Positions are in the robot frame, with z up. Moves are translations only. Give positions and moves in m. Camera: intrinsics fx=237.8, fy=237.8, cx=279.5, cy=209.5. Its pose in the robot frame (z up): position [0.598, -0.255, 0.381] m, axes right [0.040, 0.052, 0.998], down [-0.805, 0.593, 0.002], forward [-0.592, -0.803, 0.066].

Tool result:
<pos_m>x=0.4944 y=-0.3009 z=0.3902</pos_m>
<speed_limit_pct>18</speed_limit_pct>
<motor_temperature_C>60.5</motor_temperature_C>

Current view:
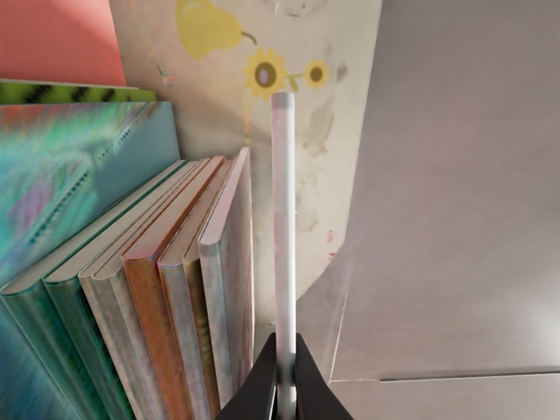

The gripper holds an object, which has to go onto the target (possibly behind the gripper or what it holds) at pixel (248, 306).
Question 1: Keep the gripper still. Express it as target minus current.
x=0.0000 y=0.0000 z=0.0000
